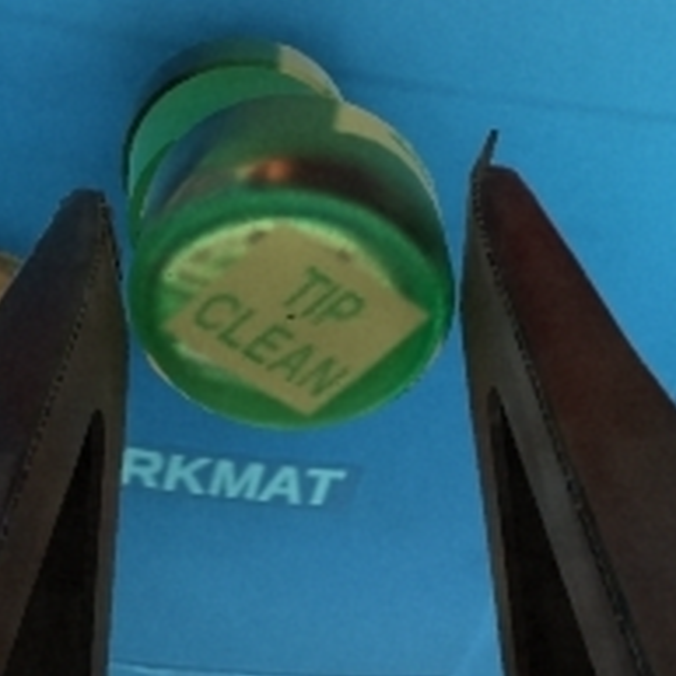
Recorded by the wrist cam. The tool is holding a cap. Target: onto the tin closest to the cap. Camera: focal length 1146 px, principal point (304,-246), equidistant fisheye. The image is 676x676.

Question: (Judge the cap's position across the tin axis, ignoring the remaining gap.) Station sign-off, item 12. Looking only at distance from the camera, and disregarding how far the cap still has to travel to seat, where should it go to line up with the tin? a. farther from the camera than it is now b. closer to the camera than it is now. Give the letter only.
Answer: a

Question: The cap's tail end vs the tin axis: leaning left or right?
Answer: Left

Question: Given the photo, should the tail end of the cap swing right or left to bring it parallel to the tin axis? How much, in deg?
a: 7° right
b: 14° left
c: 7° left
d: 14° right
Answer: a

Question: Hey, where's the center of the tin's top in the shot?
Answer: (251,224)

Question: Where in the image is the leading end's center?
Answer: (292,226)

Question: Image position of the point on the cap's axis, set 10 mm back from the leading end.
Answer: (291,276)

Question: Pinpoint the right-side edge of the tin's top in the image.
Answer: (373,199)

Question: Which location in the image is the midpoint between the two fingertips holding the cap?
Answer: (291,221)

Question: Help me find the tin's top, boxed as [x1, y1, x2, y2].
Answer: [127, 112, 374, 325]

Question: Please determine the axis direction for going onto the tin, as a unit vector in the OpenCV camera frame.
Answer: [-0.12, -0.09, 0.99]

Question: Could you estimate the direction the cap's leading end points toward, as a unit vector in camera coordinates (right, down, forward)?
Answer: [0.00, -0.10, 1.00]

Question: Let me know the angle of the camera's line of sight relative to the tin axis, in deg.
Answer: 29

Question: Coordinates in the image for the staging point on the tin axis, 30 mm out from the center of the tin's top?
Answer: (280,389)

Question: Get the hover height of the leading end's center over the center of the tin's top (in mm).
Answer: 4.9

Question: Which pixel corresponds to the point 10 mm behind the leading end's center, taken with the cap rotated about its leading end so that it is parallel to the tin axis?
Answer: (304,275)
